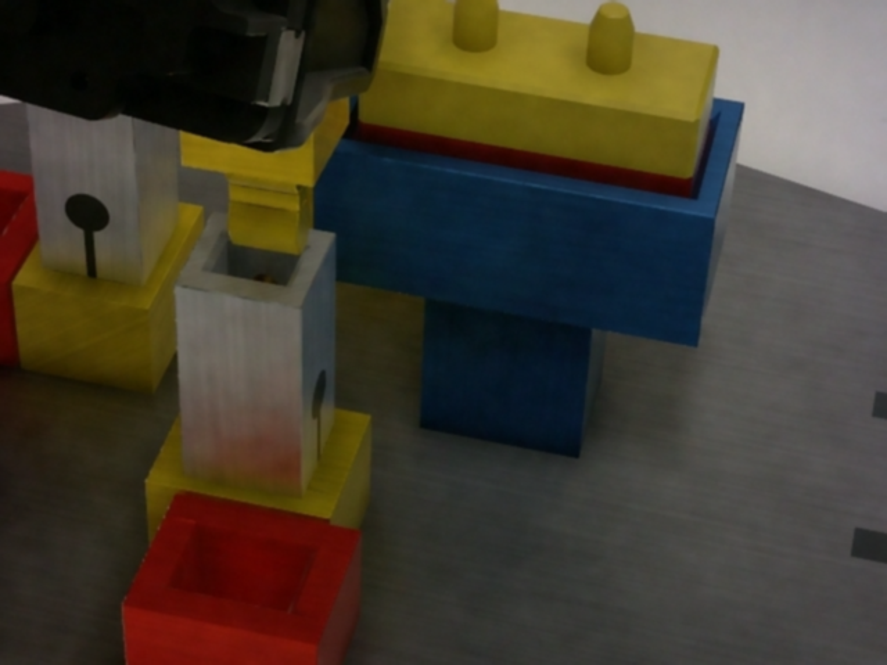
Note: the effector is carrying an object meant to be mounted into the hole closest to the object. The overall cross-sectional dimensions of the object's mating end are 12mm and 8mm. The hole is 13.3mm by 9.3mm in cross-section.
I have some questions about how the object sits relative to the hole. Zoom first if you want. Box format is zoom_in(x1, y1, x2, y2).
zoom_in(210, 100, 440, 330)
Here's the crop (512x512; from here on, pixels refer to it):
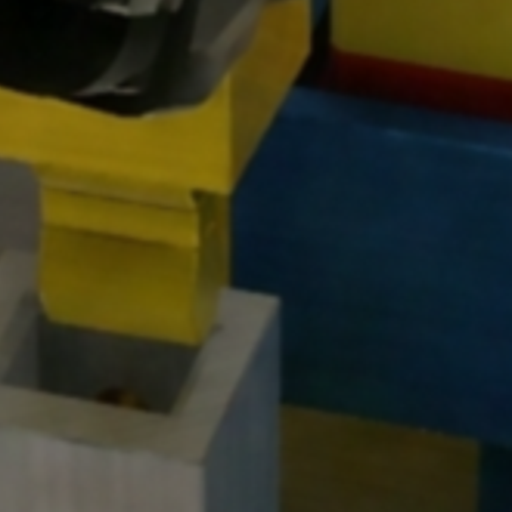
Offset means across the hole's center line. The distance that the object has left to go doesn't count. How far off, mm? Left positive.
-2 mm
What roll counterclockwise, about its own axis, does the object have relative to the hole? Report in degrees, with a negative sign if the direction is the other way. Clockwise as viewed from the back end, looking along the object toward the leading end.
-1
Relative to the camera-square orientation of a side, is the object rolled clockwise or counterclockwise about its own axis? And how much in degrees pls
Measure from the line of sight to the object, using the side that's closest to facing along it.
clockwise, 19°
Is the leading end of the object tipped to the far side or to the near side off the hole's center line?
near side
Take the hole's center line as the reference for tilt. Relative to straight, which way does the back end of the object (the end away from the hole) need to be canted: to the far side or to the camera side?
Camera side
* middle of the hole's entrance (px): (101, 352)
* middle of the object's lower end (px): (132, 320)
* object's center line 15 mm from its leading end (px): (127, 152)
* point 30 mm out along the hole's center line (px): (94, 24)
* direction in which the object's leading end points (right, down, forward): [-0.02, 0.80, 0.60]
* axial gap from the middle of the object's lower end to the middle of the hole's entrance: 0.003 m
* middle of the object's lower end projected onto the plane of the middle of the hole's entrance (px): (133, 352)
